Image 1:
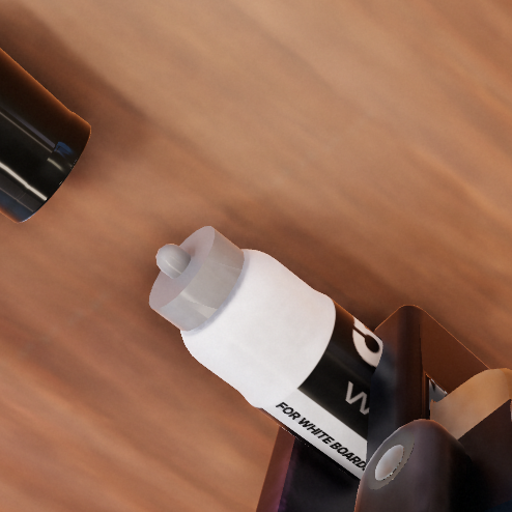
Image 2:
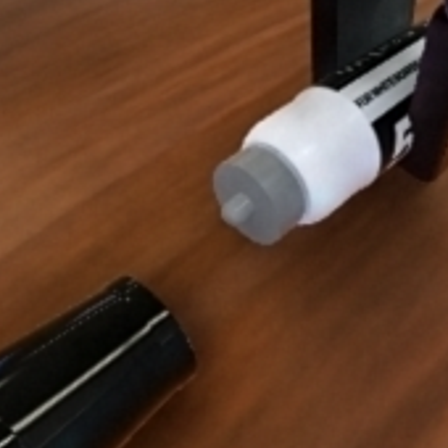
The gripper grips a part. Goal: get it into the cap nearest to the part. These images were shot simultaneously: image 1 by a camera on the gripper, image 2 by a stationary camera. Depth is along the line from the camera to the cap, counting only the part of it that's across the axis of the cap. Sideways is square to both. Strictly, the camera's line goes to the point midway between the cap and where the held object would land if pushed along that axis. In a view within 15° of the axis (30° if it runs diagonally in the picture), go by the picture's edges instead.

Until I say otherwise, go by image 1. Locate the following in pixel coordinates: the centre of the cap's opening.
(53,173)
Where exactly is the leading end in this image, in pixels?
(159,249)
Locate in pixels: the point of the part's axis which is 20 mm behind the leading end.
(273,337)
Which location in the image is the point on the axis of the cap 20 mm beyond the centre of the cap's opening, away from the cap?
(171,258)
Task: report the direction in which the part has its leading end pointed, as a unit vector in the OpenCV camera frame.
[-0.73, -0.62, -0.28]
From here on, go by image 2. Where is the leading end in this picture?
(225,219)
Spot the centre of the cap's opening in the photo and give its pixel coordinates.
(155,326)
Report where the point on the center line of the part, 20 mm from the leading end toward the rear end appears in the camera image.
(321,148)
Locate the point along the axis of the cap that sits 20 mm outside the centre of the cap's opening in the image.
(262,244)
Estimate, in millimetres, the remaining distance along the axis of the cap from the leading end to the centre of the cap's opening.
15.4 mm
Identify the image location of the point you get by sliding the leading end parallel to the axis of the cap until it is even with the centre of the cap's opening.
(135,283)
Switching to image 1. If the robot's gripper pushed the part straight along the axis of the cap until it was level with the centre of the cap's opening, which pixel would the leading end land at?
(63,180)
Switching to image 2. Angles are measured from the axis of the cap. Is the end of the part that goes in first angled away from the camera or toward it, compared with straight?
away
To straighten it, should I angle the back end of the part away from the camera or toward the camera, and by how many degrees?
Away from the camera, 3 degrees
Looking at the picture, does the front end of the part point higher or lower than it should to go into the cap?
lower
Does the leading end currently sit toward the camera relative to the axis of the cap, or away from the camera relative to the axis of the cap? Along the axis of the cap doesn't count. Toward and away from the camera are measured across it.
Toward
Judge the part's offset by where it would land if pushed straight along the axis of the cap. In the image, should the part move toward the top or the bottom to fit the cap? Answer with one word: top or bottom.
bottom
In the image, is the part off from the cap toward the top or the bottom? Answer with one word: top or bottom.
top
